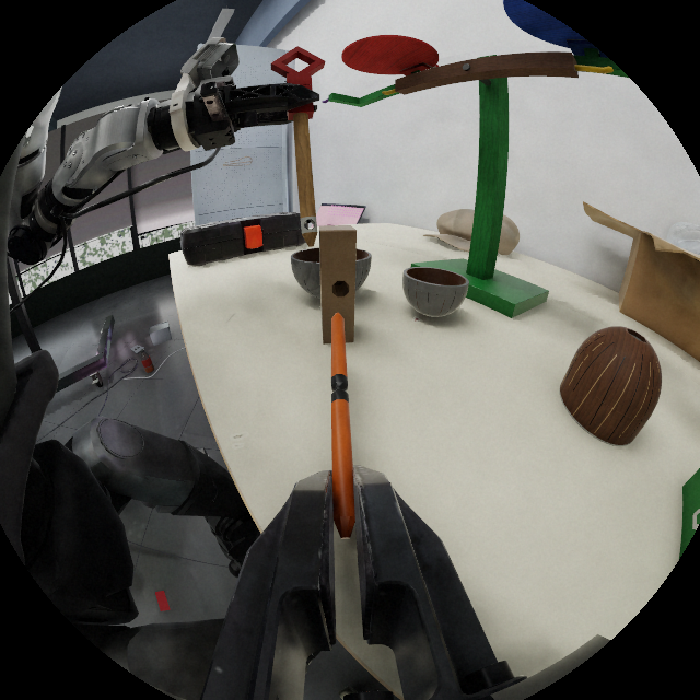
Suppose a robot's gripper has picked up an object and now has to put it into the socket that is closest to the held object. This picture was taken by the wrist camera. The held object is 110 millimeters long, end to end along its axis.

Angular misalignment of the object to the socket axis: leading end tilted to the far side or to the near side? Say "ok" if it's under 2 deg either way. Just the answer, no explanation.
Near side

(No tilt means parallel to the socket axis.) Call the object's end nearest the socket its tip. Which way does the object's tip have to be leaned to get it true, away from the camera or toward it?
Away

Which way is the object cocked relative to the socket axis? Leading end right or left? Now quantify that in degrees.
Right, 6 deg

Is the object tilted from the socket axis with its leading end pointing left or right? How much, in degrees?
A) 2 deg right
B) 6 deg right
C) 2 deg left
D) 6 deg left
B

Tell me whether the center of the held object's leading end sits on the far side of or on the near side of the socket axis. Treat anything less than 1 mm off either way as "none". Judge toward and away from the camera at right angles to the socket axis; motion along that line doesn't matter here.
Far side

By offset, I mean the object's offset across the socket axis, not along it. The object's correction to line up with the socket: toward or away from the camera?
Toward
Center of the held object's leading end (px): (337, 314)
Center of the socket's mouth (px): (340, 289)
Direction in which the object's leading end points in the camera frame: [-0.05, -0.65, 0.76]
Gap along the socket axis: 27.1 mm
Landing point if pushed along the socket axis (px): (333, 296)
